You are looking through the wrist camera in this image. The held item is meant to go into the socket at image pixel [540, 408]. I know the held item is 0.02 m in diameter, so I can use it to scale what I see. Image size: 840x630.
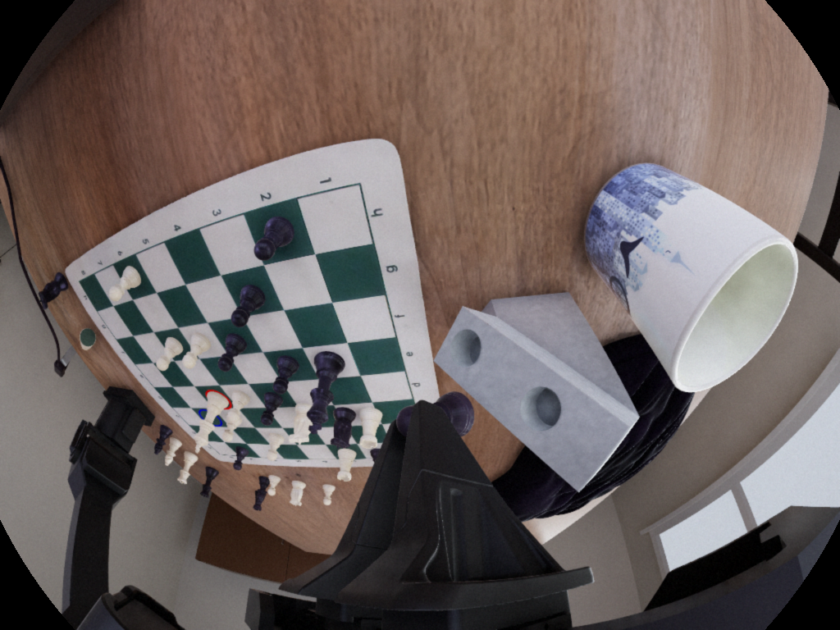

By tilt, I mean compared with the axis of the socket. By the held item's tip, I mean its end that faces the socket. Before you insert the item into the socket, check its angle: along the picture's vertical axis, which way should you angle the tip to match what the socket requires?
Down
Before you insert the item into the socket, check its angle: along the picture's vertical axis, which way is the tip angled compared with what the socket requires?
Up
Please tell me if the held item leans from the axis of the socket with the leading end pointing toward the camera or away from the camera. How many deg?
0 deg
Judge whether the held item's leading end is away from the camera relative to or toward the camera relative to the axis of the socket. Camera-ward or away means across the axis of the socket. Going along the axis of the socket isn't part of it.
Away
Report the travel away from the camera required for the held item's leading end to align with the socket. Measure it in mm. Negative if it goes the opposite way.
-25
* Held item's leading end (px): (455,414)
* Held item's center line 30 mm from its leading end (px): (404,423)
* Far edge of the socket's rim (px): (520,412)
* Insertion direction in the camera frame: [0.70, 0.17, 0.69]
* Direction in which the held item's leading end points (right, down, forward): [0.69, 0.12, 0.71]
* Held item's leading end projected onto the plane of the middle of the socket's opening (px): (494,409)
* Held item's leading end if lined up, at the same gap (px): (506,415)
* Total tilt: 3 deg
